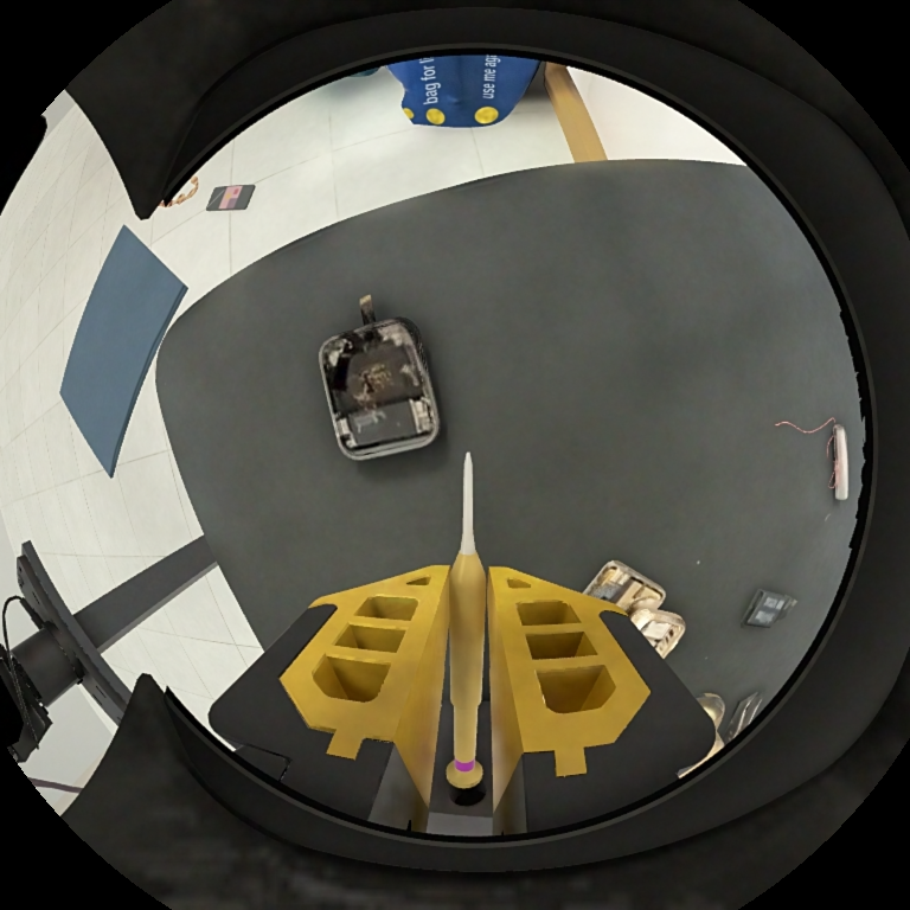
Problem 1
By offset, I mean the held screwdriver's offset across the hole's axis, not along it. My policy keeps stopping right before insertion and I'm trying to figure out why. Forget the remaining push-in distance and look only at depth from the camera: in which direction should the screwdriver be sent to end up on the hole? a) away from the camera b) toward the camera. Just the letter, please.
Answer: b

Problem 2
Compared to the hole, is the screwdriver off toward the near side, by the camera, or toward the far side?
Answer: Toward the far side, 3.8 mm.

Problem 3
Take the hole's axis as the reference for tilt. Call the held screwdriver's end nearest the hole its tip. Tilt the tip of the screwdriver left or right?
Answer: Right

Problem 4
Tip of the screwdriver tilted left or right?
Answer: Left

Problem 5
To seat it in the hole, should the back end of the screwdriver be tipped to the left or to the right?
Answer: left
